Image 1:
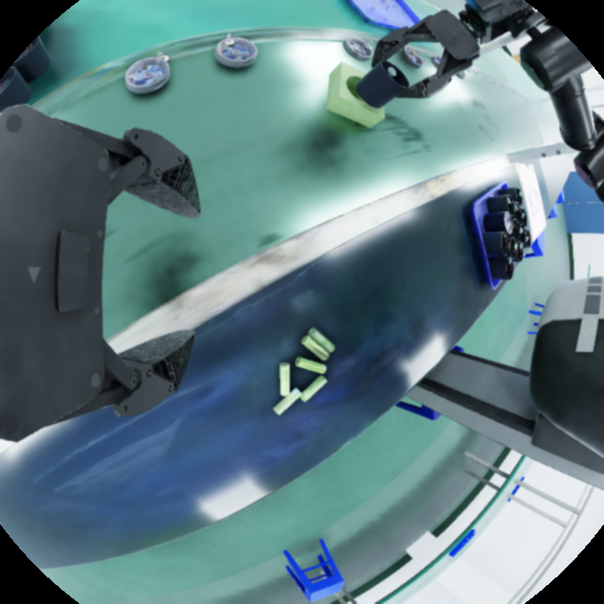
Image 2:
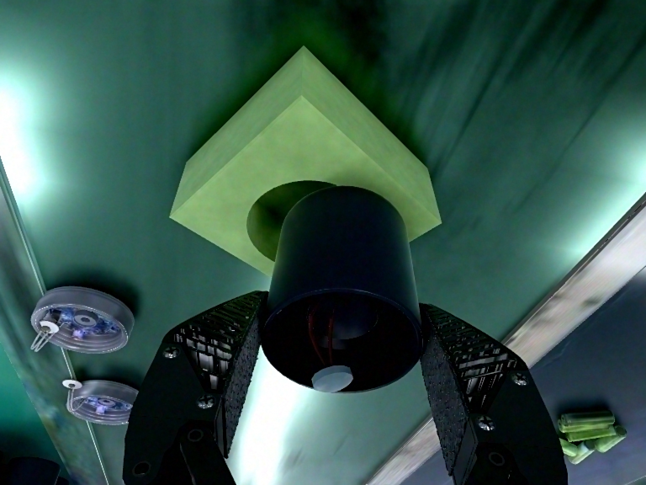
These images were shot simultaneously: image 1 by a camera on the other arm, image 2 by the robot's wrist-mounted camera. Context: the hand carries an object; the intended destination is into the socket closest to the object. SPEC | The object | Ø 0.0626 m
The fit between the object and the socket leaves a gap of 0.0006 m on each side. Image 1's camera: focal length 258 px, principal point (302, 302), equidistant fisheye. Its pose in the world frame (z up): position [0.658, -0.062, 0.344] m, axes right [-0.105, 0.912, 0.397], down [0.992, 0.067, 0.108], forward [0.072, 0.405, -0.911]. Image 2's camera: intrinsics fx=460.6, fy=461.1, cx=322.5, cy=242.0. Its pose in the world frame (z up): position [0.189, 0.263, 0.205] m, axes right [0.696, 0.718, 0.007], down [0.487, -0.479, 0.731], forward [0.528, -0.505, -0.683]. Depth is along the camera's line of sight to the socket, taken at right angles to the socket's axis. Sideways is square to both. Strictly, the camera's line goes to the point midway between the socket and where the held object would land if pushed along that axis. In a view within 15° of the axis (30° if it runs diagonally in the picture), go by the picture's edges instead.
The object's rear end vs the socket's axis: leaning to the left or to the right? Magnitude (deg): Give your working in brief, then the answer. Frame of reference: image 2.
Leading end at (343, 237)
50 mm back along its center line: (342, 311)
If it were straight, that would be at (348, 322)
The difference has a component of 6.3 px to the left
At about 2.37 px/mm, that's 6.3 / 2.37 = 2.7 mm
Its rear end leans asin(2.7 / 50) = 3° that way, so its leading end points to the right
=> Left, 3°

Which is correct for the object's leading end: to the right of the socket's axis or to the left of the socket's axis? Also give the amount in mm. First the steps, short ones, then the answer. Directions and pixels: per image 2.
Leading end at (343, 237), socket at (309, 229)
Gap along the axis ≈ 5.0 mm
Pushed straight in, it lands at (343, 230)
Its miss has a component of 33.5 px to the right
Scale that way ≈ 1.97 px/mm
Offset = 33.5 / 1.97 = 17.0 mm
=> Right, 17.0 mm

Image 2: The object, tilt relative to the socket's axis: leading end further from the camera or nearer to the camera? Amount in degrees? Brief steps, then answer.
Leading end at (343, 237)
50 mm back along its center line: (342, 311)
If it were straight, that would be at (348, 322)
The difference has a component of 9.8 px nearer to the camera
At about 1.34 px/mm, that's 9.8 / 1.34 = 7.3 mm
Its rear end leans asin(7.3 / 50) = 8° that way, so its leading end points further from the camera
=> Further, 8°
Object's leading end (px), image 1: (369, 95)
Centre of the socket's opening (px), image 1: (361, 89)
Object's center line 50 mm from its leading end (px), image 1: (388, 79)
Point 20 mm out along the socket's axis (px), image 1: (368, 83)
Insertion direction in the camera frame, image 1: [-0.40, -0.11, 0.91]
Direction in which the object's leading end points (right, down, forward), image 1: [-0.46, 0.03, 0.89]
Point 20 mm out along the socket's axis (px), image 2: (309, 259)
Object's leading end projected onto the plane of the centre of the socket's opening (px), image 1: (367, 96)

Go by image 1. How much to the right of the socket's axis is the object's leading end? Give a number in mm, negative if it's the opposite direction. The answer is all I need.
16.5

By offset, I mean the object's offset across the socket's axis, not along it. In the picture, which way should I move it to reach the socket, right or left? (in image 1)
left

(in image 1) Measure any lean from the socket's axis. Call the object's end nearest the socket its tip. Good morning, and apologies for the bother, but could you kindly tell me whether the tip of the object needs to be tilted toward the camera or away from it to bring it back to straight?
Away

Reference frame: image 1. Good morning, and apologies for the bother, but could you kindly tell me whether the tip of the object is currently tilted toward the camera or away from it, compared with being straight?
Toward
